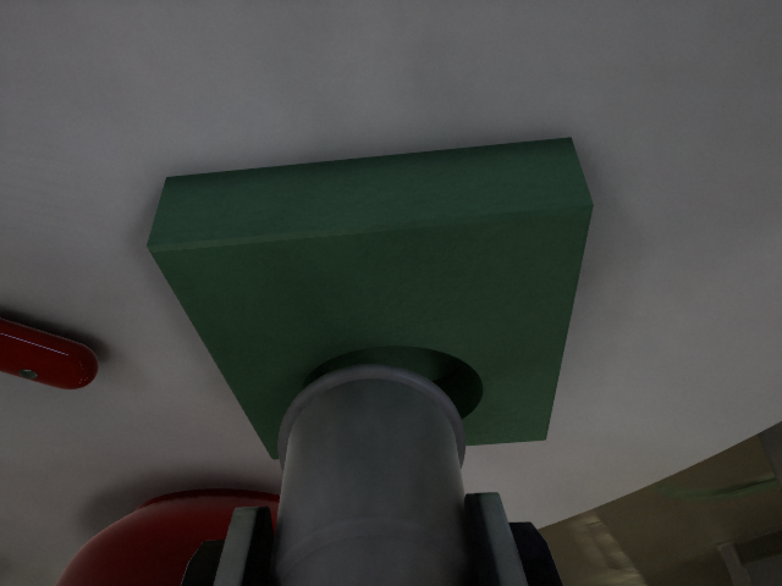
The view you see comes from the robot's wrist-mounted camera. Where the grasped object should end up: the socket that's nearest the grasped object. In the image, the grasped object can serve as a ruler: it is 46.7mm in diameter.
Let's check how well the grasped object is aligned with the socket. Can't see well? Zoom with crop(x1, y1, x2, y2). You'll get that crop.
crop(140, 176, 550, 586)
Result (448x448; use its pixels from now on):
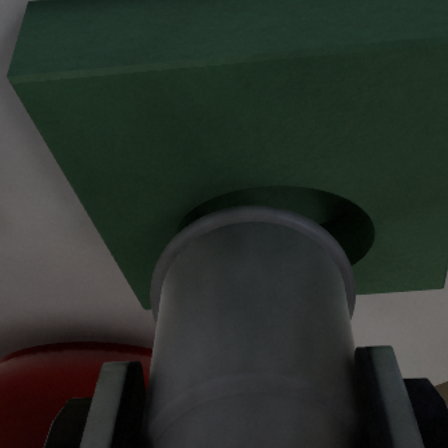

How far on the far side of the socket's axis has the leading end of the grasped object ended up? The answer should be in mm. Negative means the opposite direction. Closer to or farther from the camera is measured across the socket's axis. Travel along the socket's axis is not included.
-4.2

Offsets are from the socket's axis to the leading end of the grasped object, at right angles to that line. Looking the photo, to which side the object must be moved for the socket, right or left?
Right

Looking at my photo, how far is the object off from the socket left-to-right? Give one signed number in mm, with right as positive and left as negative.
-5.5 mm

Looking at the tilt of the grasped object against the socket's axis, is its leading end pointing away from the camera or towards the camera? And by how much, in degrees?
away, 30 degrees
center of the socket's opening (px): (275, 241)
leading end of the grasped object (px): (253, 291)
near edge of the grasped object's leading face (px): (250, 201)
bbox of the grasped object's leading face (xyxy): [153, 202, 353, 371]
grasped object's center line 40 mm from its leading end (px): (255, 421)
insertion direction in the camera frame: [-0.03, -0.78, 0.63]
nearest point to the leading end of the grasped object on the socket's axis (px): (277, 298)
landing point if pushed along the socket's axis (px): (252, 233)
